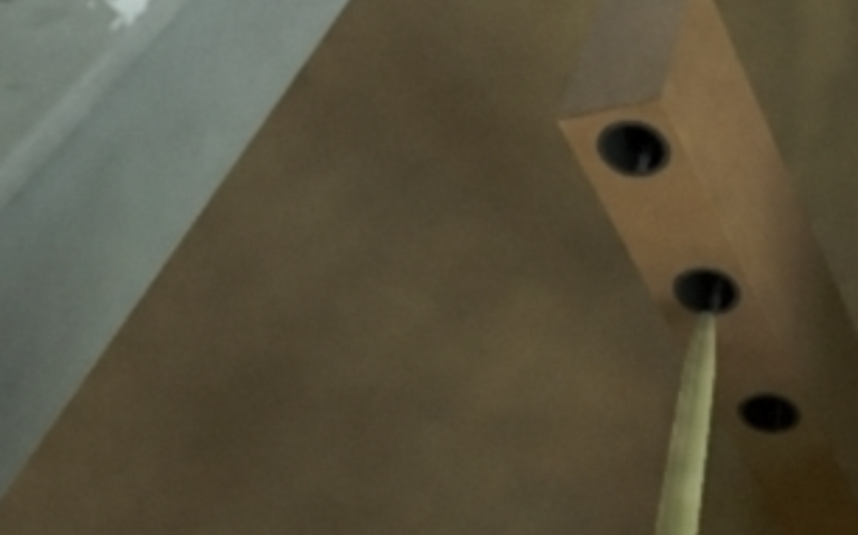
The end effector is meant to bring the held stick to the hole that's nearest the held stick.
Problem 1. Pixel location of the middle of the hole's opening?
(706, 291)
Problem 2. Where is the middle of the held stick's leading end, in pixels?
(706, 315)
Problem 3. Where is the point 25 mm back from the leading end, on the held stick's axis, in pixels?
(695, 394)
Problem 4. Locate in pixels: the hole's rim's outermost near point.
(710, 272)
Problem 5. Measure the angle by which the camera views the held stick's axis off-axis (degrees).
31 degrees
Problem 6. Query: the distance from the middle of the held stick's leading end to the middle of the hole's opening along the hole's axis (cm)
0.4 cm
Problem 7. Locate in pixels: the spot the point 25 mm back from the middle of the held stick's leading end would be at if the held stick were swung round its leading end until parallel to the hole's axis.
(687, 428)
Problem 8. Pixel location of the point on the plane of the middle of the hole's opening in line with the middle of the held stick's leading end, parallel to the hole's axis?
(709, 301)
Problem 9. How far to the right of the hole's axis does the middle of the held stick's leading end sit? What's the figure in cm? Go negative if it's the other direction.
0.1
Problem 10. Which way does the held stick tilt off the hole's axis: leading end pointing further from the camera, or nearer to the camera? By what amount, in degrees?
further, 18 degrees
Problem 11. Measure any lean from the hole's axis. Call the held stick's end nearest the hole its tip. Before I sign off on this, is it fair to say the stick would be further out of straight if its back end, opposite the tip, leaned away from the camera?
No
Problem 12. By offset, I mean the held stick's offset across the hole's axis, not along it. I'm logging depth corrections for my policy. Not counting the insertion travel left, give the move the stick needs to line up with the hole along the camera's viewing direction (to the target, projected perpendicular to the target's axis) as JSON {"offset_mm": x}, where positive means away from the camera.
{"offset_mm": -2}
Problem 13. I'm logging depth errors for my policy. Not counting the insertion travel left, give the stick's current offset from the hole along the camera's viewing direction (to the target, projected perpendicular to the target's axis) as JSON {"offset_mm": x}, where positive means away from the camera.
{"offset_mm": 2}
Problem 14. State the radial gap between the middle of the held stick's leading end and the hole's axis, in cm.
0.3 cm
